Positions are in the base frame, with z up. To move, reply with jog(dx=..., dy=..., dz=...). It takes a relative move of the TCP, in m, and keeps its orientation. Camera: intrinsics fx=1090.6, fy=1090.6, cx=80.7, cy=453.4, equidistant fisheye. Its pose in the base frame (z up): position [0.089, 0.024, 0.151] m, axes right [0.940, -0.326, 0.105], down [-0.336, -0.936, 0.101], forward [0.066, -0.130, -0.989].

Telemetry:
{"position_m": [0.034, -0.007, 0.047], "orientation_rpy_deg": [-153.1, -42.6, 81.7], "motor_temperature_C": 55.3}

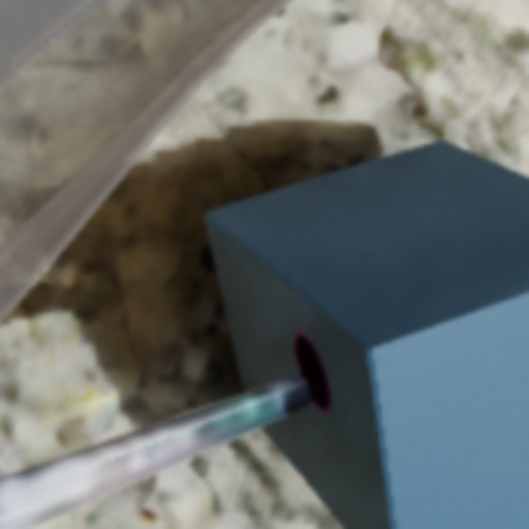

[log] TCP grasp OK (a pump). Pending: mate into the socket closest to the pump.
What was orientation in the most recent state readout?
[-153.1, -42.6, 81.7]
